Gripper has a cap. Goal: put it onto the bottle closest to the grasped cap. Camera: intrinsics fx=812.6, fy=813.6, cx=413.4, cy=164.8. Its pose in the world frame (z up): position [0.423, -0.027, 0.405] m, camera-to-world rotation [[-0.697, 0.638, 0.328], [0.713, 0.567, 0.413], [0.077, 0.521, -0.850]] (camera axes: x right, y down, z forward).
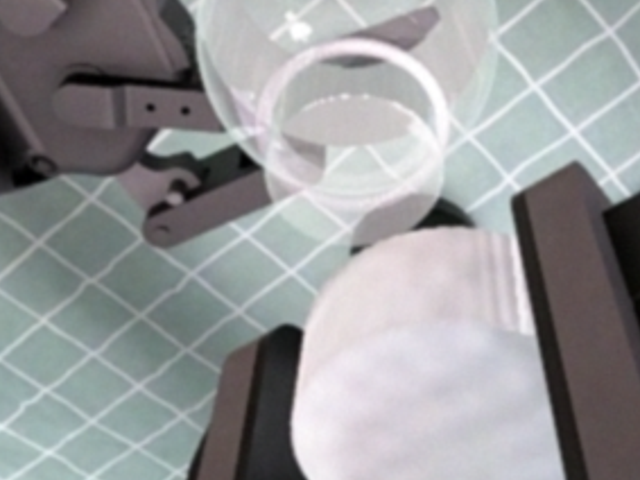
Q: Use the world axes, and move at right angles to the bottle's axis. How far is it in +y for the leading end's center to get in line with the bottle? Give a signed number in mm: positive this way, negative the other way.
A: -4.6
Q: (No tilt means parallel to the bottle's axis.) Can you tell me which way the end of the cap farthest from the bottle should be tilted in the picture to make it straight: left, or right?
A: Right
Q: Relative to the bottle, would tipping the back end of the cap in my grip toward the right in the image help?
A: Yes
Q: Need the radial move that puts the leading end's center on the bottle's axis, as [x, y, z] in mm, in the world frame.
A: [9.0, -4.6, 0.0]
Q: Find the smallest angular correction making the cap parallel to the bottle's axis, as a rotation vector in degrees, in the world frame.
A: [-3, -5, 0]
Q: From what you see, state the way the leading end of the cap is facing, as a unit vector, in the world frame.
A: [-0.09, 0.05, -1.00]
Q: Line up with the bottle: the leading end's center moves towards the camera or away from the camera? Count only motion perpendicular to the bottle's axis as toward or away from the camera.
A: Away
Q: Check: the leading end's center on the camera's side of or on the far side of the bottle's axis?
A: Camera's side
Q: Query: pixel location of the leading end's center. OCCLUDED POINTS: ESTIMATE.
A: (452, 341)
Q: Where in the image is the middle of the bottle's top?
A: (355, 174)
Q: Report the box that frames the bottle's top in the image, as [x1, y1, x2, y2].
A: [264, 95, 444, 246]
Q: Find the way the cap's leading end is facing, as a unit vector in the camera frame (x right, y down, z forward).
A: [0.02, -0.55, 0.84]
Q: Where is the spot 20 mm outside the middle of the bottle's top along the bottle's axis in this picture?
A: (358, 260)
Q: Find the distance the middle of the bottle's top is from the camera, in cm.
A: 11.9 cm
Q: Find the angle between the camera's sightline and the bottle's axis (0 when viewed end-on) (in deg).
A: 32.1
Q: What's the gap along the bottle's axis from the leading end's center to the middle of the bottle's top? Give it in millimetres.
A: 38.4 mm
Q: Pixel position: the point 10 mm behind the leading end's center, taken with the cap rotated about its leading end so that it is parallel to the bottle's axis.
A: (464, 416)
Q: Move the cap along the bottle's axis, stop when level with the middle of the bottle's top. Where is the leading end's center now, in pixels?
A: (420, 153)
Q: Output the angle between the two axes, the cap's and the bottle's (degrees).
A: 5.6
